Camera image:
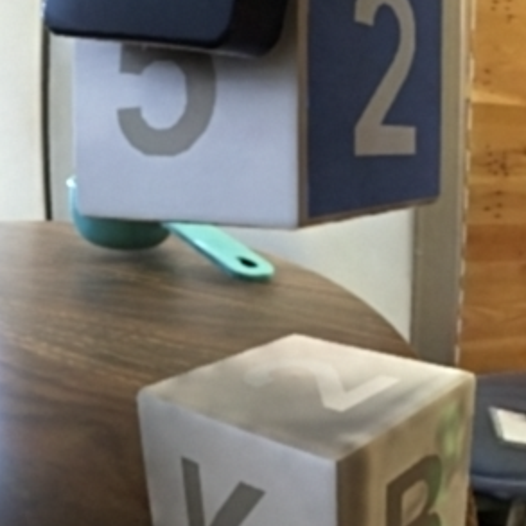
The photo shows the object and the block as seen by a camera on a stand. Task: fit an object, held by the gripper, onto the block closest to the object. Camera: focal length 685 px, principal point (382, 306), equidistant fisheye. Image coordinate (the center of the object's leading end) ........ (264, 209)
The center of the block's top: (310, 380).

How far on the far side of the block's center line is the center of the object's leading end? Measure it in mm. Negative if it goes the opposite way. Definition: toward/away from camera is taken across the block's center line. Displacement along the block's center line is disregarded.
-0.7
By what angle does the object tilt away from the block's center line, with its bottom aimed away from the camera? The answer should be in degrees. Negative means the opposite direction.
0
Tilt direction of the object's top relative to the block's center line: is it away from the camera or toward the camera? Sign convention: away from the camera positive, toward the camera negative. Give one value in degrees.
0
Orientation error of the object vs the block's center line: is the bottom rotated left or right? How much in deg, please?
0°
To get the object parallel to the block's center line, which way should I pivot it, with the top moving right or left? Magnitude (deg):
0°
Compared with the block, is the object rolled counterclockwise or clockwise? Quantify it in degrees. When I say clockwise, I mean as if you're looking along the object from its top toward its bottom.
Counterclockwise, 5°
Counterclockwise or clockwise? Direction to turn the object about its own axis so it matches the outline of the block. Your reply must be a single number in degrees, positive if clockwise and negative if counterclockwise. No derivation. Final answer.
5
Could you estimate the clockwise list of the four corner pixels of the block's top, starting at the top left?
(132, 387), (294, 330), (479, 370), (337, 461)
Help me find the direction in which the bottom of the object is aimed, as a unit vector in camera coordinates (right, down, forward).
[-0.01, 0.97, 0.24]
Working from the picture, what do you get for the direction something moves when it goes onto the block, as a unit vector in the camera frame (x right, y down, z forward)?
[-0.02, 0.97, 0.25]
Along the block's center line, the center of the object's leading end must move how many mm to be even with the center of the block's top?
20.1 mm
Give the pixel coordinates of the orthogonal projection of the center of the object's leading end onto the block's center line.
(309, 207)
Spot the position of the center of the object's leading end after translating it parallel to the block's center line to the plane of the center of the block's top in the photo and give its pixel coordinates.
(268, 383)
